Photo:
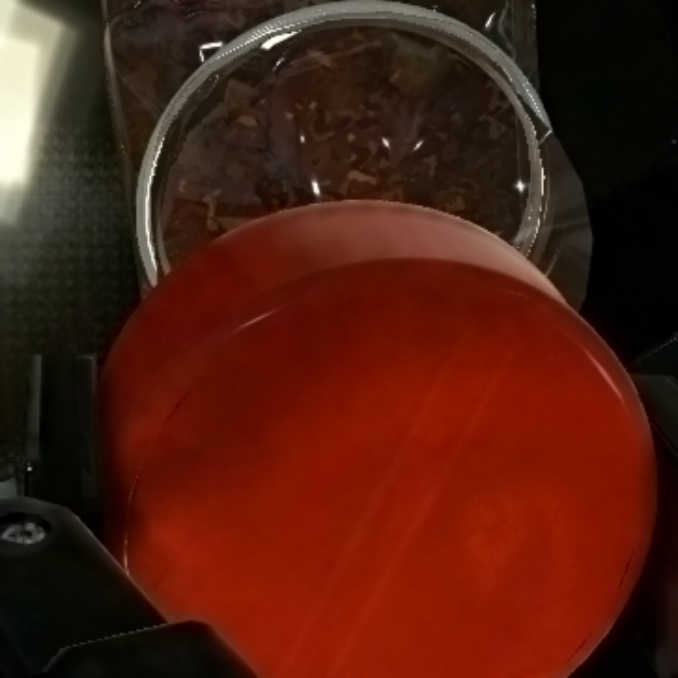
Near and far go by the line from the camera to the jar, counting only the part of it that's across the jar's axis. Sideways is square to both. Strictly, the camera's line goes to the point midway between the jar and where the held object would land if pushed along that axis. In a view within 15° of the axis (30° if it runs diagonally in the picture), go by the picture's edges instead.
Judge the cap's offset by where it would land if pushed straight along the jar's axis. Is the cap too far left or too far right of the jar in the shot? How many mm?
Left, 9.8 mm
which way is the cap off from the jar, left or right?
left
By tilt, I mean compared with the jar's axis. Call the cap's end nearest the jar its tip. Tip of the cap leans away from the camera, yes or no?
Yes
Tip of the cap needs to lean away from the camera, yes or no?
No
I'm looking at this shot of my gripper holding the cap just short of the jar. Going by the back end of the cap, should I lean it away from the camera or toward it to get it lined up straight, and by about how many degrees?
Away from the camera, 5°
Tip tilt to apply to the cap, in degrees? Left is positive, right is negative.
-5°
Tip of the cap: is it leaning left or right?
Left.
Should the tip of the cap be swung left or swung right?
It should be swung right.
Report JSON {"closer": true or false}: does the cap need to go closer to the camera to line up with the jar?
{"closer": true}
